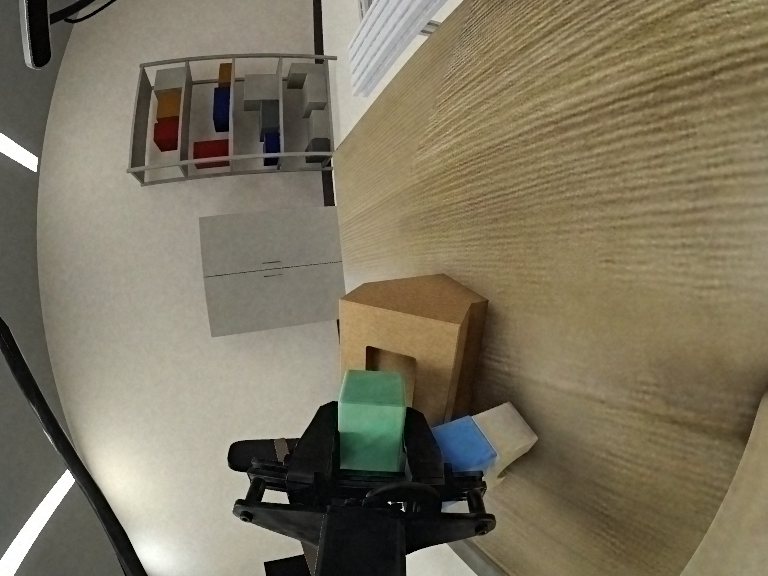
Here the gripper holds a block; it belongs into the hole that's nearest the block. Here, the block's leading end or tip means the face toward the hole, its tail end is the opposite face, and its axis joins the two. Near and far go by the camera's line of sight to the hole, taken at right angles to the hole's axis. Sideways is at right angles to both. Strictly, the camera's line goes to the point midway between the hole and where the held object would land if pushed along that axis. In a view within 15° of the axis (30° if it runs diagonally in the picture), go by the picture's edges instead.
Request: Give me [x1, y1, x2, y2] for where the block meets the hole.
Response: [280, 290, 500, 510]
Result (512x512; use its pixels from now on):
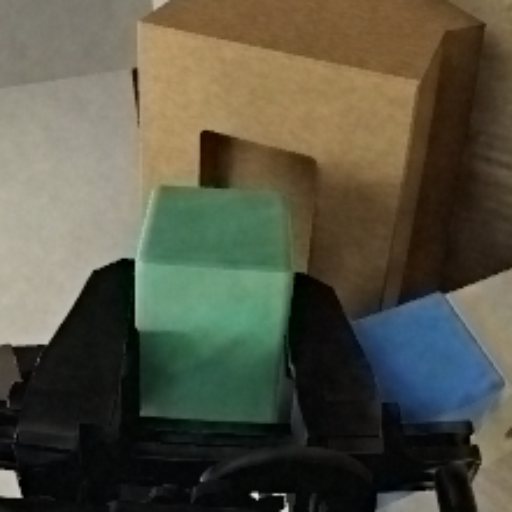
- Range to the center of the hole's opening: 20.1 cm
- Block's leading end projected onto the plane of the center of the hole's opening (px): (252, 242)
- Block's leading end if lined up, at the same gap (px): (215, 293)
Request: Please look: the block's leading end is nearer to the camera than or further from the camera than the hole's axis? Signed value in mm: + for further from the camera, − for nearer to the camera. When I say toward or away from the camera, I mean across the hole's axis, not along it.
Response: 0
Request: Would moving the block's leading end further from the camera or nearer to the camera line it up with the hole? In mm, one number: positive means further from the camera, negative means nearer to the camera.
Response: 0
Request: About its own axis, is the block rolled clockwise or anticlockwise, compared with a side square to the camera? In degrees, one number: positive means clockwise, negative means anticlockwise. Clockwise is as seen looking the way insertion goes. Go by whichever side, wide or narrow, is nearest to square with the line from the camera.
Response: -1
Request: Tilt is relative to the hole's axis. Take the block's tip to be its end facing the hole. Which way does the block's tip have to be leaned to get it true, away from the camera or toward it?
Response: Toward
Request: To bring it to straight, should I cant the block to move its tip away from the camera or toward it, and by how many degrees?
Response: Tip toward the camera, 14°
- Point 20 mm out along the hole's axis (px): (218, 289)
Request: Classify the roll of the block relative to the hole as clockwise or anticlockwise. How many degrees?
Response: 0°
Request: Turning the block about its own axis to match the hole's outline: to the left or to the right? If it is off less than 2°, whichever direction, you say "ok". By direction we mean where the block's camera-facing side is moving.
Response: ok
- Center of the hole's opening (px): (251, 242)
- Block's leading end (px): (215, 293)
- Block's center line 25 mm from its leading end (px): (209, 366)
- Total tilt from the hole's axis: 23°
